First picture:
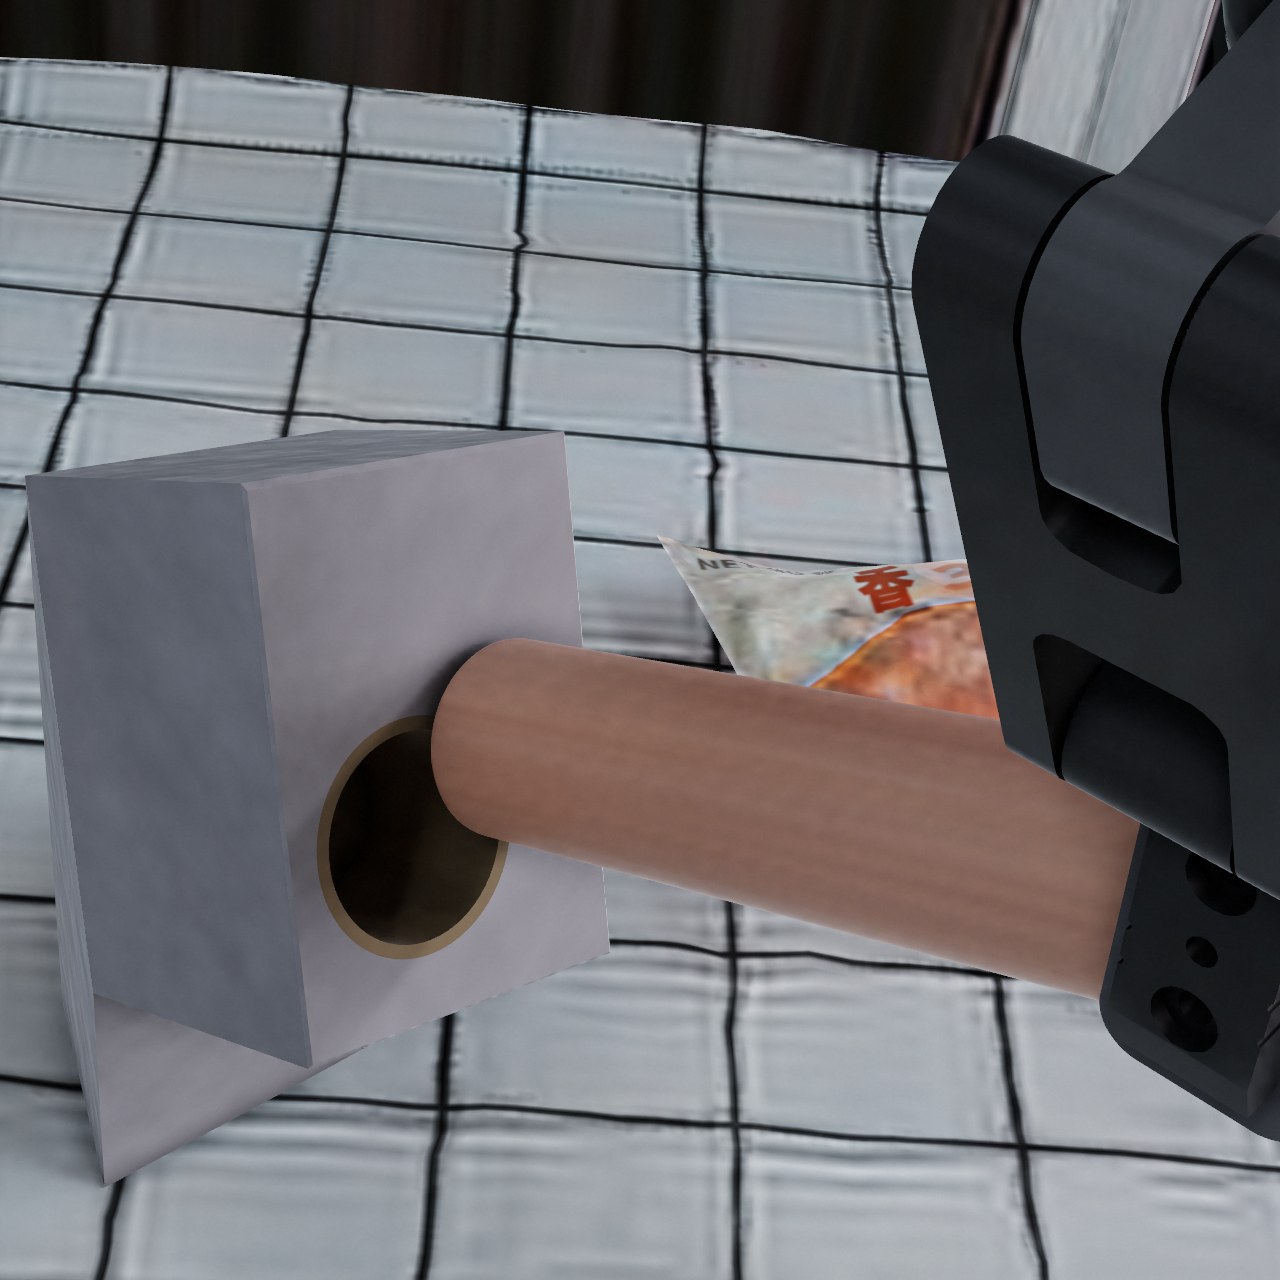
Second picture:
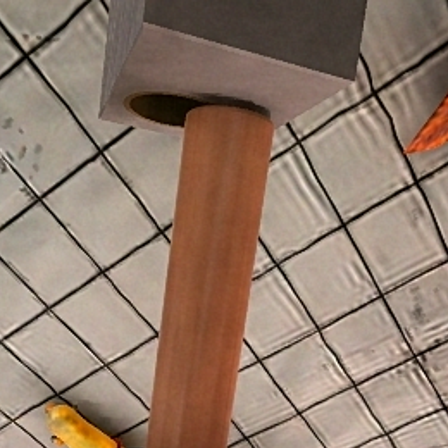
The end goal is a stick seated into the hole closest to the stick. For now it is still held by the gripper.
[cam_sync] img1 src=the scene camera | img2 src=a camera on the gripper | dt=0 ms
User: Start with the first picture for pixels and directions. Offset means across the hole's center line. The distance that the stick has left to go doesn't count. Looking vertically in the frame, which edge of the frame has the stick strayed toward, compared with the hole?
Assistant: The top edge
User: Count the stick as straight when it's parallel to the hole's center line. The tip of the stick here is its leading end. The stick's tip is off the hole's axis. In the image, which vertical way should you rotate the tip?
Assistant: Down
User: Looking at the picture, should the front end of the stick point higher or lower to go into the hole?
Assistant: lower
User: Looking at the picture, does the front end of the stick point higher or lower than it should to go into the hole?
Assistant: higher
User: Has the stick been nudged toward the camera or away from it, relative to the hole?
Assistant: Away from it
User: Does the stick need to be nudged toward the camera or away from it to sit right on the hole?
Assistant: Toward it
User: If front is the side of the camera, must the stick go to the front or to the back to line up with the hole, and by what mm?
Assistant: To the front, 9.8 mm.
